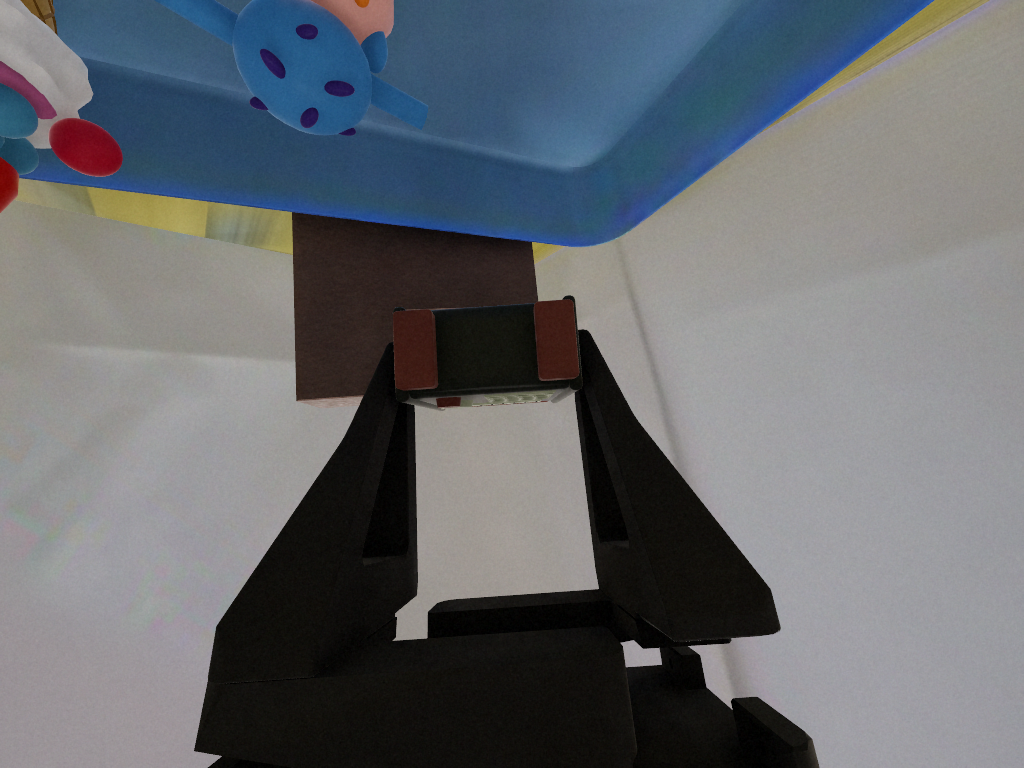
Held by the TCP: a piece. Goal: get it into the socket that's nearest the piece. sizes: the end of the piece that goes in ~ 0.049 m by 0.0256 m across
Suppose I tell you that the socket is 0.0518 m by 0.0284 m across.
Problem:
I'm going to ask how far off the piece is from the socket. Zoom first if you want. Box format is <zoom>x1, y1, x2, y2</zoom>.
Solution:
<zoom>350, 250, 670, 570</zoom>
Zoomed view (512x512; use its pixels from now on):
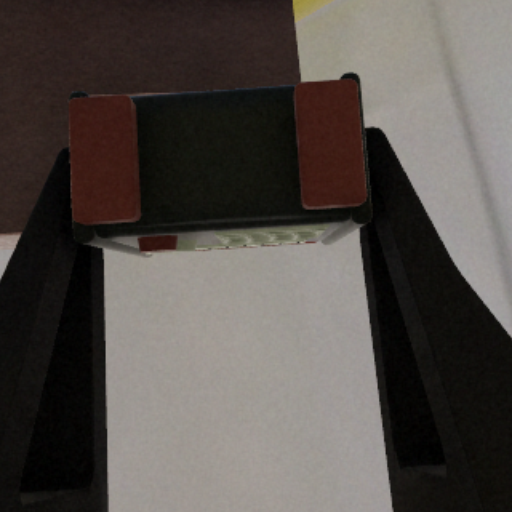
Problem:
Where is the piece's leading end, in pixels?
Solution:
(234, 202)
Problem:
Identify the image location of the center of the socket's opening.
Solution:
(168, 139)
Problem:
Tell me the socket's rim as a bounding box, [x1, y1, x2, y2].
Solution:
[72, 89, 260, 193]
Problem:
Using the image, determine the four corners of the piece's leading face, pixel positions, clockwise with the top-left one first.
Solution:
(139, 161), (324, 148), (332, 243), (143, 256)
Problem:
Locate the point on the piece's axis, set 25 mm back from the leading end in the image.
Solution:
(229, 187)
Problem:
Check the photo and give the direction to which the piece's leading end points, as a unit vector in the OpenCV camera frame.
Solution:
[0.01, 0.11, 0.99]
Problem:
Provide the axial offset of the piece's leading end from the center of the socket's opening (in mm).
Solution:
20.2 mm
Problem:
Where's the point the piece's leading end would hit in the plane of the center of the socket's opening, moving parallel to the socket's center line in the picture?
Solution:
(225, 213)
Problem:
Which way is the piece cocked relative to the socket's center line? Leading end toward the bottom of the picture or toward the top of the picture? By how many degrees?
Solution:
Up, 2.2°
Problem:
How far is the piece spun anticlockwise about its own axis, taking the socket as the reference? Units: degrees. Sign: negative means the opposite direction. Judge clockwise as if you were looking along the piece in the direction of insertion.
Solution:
-1.5
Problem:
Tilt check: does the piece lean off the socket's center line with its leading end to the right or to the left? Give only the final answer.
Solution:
Right
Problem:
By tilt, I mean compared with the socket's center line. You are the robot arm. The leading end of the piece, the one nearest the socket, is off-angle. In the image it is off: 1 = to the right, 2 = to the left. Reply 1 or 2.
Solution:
1
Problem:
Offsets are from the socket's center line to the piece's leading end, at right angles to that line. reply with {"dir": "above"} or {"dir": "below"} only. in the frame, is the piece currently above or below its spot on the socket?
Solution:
{"dir": "below"}
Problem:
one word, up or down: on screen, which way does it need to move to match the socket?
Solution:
up
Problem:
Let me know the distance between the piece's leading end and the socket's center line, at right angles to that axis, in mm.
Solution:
27.0 mm
